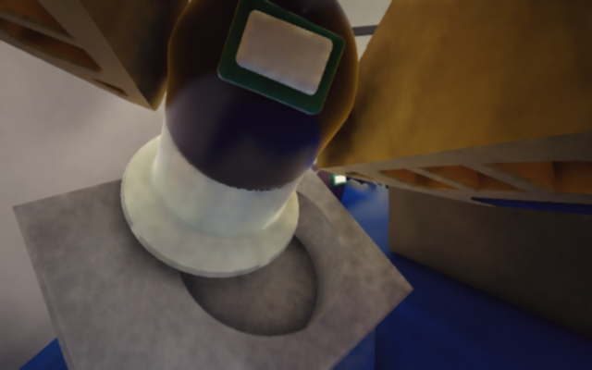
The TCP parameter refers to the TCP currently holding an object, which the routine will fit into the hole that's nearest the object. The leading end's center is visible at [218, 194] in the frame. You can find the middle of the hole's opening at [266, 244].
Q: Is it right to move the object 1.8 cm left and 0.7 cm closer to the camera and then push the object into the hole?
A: Not yet. That move goes the wrong way. Tilt the object's rear end 4° left and 4° farther from the camera, pivoting on its leading end. Shift the object 1.8 cm right and 0.7 cm closer to the camera. Then guide it straight in.
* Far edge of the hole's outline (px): [285, 185]
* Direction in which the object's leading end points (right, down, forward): [-0.39, 0.55, 0.74]
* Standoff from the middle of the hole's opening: 0.4 cm
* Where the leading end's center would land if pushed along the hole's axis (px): [215, 203]
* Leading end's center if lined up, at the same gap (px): [270, 236]
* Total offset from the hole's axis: 1.9 cm
